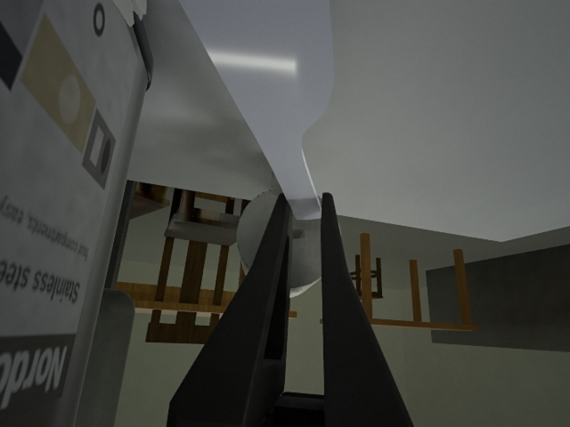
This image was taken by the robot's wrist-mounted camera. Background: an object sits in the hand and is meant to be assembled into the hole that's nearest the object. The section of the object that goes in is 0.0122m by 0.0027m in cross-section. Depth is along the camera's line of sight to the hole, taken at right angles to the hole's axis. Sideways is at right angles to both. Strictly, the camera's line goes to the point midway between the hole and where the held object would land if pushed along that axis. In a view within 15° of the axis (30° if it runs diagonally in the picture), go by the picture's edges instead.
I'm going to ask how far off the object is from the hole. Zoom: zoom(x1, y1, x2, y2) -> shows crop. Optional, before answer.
zoom(250, 170, 360, 280)
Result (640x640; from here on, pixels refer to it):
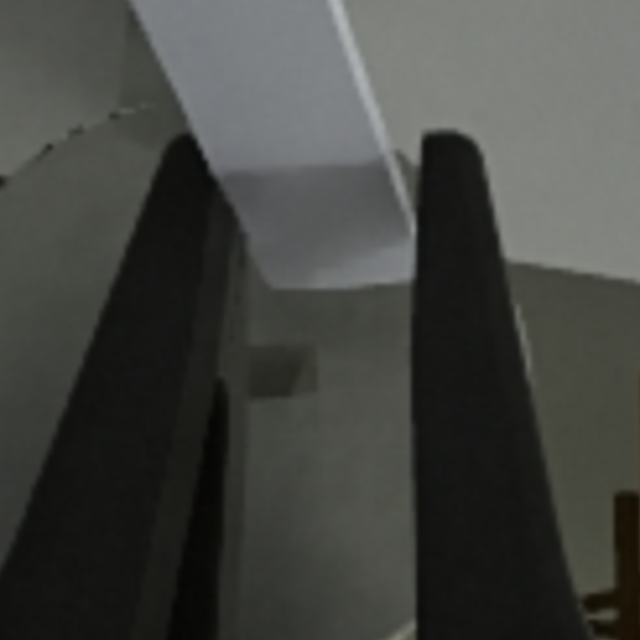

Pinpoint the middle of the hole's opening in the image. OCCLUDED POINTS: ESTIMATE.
(230, 373)

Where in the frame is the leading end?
(347, 276)

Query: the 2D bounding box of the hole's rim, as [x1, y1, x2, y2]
[141, 342, 317, 403]

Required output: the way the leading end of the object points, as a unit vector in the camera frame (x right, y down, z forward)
[0.13, 0.23, 0.96]

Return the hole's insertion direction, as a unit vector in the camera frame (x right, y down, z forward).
[-0.08, 0.32, 0.94]

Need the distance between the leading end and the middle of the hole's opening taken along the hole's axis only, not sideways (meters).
0.008

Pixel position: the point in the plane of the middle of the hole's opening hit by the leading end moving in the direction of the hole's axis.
(334, 305)

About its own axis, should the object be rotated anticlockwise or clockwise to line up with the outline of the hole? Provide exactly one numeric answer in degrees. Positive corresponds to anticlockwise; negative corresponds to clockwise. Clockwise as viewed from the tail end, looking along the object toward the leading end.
1

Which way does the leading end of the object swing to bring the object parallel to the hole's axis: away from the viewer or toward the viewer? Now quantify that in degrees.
9° toward

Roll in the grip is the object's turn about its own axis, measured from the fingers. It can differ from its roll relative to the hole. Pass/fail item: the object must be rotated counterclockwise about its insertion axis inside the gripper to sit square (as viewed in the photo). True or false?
False

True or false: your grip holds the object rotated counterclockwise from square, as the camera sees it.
True

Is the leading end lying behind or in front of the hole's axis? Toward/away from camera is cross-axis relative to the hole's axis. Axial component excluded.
behind

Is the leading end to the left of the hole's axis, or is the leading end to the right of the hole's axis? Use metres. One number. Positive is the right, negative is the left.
0.006

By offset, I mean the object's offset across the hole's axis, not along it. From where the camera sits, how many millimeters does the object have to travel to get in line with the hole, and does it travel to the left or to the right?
6 mm, to the left

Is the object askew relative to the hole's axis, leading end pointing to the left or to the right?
right

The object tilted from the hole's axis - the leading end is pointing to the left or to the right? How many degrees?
9° right
